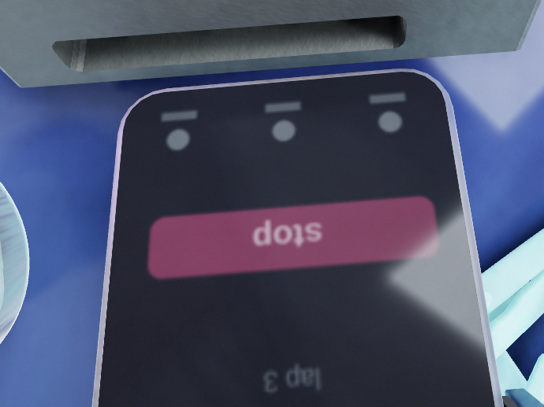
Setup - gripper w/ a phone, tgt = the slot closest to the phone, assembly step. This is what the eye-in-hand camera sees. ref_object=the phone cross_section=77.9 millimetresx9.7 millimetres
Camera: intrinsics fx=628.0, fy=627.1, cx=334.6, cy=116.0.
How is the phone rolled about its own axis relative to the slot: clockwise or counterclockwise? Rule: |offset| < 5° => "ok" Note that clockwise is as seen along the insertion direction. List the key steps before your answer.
Across its leading end, its midline runs from (148, 96) to (421, 72)
Matched to the slot, that would run from (148, 95) to (421, 73)
So it's rolled about 1° counterclockwise
=> ok
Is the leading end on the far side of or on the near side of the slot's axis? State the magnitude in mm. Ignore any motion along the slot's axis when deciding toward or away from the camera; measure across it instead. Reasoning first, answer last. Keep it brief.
Leading end at (284, 84), slot at (232, 44)
Gap along the axis ≈ 7.3 mm
Pushed straight in, it lands at (283, 58)
Its miss has a component of 13.7 px to the far side
Scale that way ≈ 2.18 px/mm
Offset = 13.7 / 2.18 = 6.3 mm
=> far side, 6.3 mm
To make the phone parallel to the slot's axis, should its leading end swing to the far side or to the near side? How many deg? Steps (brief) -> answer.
Leading end at (284, 84)
50 mm back along its center line: (292, 294)
If it were straight, that would be at (291, 294)
The difference has a component of 0.5 px to the near side
At about 0.9 px/mm, that's 0.5 / 0.9 = 0.6 mm
Its rear end leans asin(0.6 / 50) = 1° that way, so its leading end points to the far side
=> near side, 1°
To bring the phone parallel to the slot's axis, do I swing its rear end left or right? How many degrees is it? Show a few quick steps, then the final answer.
Leading end at (284, 84)
50 mm back along its center line: (292, 294)
If it were straight, that would be at (291, 294)
The difference has a component of 0.9 px right
At about 4.82 px/mm, that's 0.9 / 4.82 = 0.2 mm
Its rear end leans asin(0.2 / 50) = 0° that way
=> 0°
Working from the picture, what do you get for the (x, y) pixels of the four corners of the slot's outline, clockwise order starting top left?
(46, 42), (408, 14), (404, 47), (72, 72)
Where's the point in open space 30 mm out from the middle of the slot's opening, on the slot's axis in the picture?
(231, 163)
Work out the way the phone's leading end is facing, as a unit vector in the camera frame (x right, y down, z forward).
[-0.07, -0.89, 0.44]
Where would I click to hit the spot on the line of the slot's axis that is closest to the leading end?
(232, 71)
